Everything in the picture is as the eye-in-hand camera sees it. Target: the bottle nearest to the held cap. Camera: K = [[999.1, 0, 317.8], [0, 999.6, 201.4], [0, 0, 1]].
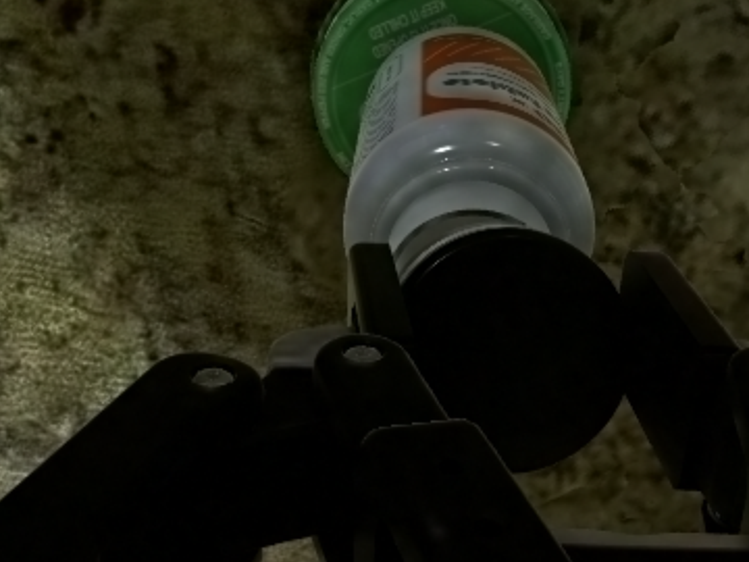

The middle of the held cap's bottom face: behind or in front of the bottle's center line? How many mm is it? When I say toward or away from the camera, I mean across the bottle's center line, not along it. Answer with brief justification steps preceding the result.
Leading end at (493, 336), bottle at (472, 290)
Gap along the axis ≈ 8.3 mm
Pushed straight on, it lands at (490, 312)
Its miss has a component of 24.1 px away from the viewer
Scale that way ≈ 4.91 px/mm
Offset = 24.1 / 4.91 = 4.9 mm
Answer: 4.9 mm behind

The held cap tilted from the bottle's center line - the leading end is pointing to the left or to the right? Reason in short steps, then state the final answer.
Leading end at (493, 336)
10 mm back along its center line: (504, 348)
If it were straight, that would be at (497, 367)
The difference has a component of 9.0 px to the right
At about 6.19 px/mm, that's 9.0 / 6.19 = 1.5 mm
Its tail end leans asin(1.5 / 10) = 9° that way, so its leading end points to the left
Answer: Left

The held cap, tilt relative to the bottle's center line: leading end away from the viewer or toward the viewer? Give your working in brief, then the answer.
Leading end at (493, 336)
10 mm back along its center line: (504, 348)
If it were straight, that would be at (497, 367)
The difference has a component of 16.3 px toward the viewer
At about 5.28 px/mm, that's 16.3 / 5.28 = 3.1 mm
Its tail end leans asin(3.1 / 10) = 18° that way, so its leading end points away from the viewer
Answer: Away

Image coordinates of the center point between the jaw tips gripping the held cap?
(499, 297)

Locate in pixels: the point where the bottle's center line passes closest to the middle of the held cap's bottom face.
(474, 312)

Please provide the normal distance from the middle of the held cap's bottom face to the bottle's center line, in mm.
5.6
